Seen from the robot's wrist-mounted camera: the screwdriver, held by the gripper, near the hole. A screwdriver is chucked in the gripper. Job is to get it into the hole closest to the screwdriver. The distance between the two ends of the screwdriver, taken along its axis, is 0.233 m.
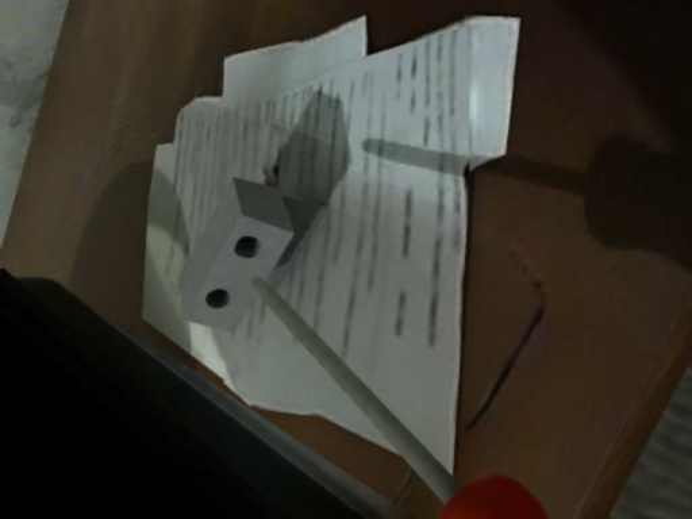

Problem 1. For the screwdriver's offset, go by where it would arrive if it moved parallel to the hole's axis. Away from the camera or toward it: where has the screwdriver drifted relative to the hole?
Toward it
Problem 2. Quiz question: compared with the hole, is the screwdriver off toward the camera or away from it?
Toward it
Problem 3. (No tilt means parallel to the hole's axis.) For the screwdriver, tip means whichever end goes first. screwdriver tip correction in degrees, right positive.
16
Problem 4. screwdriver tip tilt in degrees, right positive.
-16
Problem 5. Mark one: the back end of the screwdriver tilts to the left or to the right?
right
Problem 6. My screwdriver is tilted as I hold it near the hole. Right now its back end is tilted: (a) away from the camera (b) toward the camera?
b
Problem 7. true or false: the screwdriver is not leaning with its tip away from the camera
false
